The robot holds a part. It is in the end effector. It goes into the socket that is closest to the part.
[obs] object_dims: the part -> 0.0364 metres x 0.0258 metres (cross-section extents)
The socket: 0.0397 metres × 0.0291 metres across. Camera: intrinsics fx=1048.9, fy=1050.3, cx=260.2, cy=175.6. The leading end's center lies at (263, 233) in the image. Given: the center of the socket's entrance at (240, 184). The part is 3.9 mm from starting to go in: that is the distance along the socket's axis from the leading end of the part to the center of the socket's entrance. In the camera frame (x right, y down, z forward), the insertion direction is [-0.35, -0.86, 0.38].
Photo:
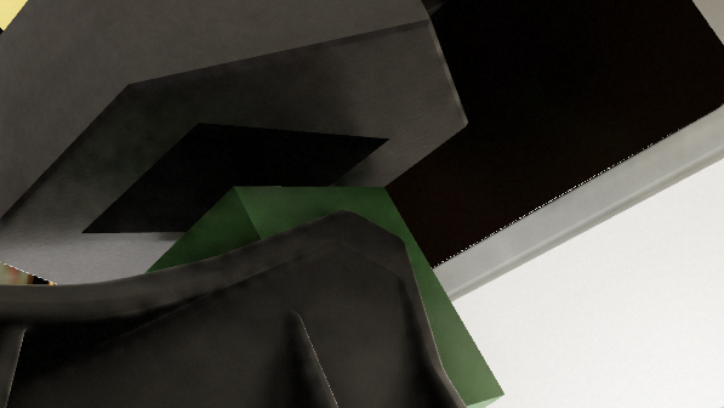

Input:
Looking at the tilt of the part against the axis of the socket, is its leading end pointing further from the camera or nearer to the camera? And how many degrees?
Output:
Further, 1°
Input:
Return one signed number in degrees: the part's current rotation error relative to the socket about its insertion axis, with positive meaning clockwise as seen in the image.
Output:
2
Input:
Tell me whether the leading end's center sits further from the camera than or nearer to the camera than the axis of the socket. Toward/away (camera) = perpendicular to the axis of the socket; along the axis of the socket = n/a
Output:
Further
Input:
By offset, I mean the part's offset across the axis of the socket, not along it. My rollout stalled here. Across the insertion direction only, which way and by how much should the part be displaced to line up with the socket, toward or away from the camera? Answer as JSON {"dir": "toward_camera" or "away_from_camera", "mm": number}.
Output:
{"dir": "toward_camera", "mm": 13.0}
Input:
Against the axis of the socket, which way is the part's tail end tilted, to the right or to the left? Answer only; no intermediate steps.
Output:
Right
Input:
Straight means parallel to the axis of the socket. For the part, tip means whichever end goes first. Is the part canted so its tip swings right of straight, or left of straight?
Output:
Left
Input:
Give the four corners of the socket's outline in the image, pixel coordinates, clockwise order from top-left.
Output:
(80, 233), (198, 122), (390, 138), (272, 230)
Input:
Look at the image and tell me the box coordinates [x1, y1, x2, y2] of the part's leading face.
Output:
[132, 186, 384, 284]
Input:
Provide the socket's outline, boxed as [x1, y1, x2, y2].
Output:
[80, 122, 390, 233]
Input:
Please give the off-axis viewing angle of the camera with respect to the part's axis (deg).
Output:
70°
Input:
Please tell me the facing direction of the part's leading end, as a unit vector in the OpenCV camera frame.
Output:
[-0.43, -0.81, 0.39]
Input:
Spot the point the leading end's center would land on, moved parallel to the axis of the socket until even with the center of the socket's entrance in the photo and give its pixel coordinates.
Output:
(254, 211)
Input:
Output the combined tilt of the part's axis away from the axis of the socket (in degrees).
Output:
5°
